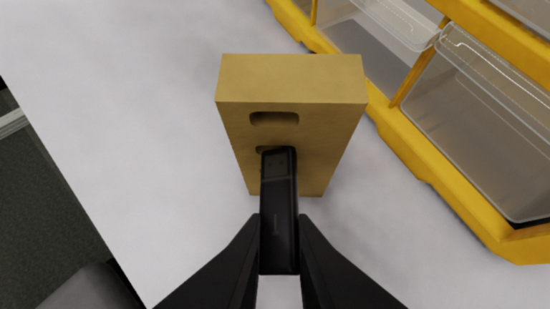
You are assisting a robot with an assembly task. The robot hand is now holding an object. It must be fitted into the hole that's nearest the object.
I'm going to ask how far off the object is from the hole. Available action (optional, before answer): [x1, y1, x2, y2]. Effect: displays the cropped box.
[200, 110, 370, 280]
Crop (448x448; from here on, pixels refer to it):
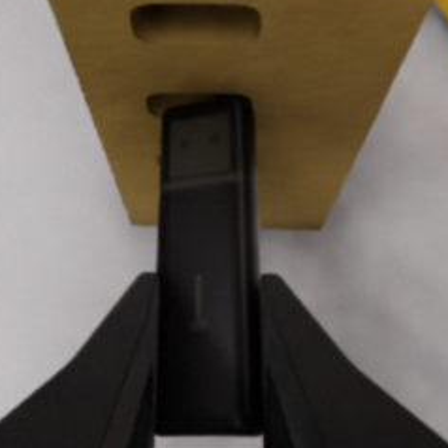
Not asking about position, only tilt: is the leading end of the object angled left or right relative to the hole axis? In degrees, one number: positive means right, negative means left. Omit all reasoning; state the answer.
-2
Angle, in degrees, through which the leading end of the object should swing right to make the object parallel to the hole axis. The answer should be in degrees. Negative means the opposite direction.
2
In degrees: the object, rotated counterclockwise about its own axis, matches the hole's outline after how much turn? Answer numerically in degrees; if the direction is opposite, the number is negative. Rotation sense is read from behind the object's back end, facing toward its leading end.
-20
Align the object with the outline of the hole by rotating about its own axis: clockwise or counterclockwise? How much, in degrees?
Clockwise, 20°
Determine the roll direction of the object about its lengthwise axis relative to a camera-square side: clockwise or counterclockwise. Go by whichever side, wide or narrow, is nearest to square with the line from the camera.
Counterclockwise
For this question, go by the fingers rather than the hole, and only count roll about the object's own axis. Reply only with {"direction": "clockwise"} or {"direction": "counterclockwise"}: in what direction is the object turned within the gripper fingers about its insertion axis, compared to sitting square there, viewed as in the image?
{"direction": "counterclockwise"}
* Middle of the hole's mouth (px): (199, 107)
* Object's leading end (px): (207, 108)
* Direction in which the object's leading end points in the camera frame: [0.01, -0.89, 0.46]
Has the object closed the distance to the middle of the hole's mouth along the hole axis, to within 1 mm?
Yes
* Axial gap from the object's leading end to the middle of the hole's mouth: 0.5 mm
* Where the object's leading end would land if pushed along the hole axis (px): (208, 106)
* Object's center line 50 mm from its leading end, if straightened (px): (199, 379)
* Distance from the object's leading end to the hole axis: 1.8 mm
